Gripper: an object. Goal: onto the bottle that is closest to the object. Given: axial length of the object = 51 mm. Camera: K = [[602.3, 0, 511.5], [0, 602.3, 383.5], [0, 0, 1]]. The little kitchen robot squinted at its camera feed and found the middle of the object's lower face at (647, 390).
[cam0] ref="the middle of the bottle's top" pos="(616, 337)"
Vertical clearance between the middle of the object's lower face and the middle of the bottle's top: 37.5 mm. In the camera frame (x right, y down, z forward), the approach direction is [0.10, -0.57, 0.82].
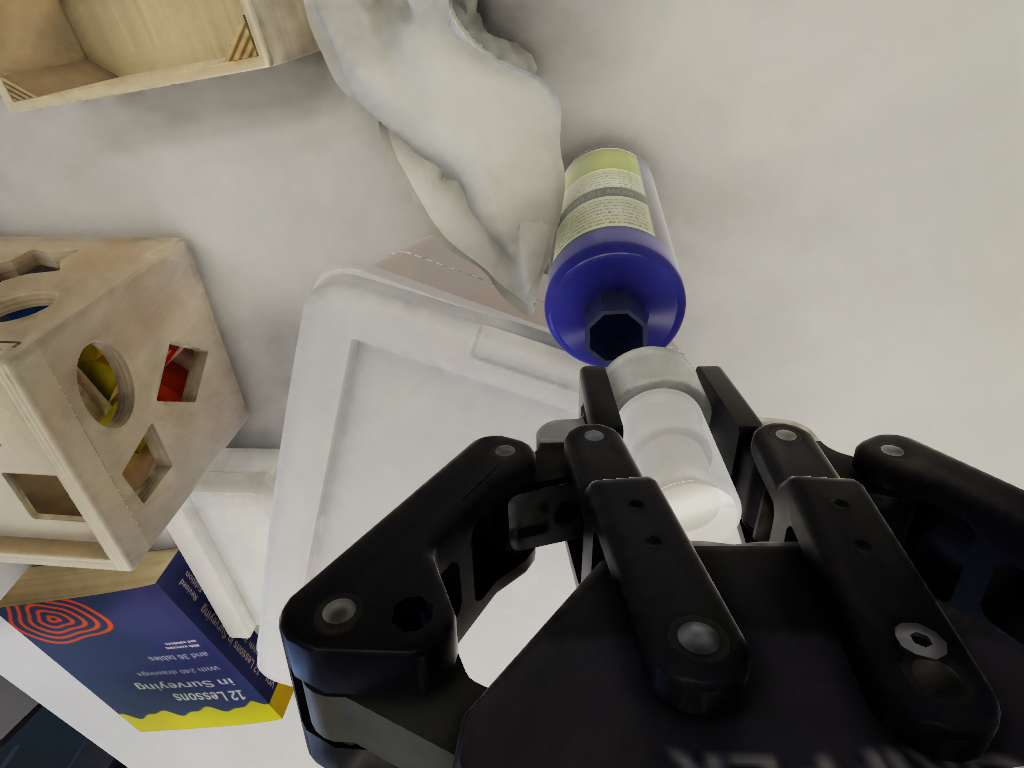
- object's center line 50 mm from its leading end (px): (687, 516)
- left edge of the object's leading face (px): (597, 397)
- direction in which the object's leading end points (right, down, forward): [0.02, -0.51, 0.86]
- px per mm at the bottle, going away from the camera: 2.6
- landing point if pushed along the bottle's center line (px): (638, 324)
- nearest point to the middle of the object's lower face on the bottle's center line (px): (621, 404)
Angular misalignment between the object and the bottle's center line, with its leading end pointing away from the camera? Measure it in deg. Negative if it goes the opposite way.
3
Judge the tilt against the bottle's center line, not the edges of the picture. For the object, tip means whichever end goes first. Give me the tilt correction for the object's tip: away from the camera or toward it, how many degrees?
Toward the camera, 3°
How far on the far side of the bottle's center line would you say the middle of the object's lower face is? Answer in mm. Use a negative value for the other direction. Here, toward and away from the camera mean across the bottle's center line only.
-4
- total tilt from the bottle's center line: 6°
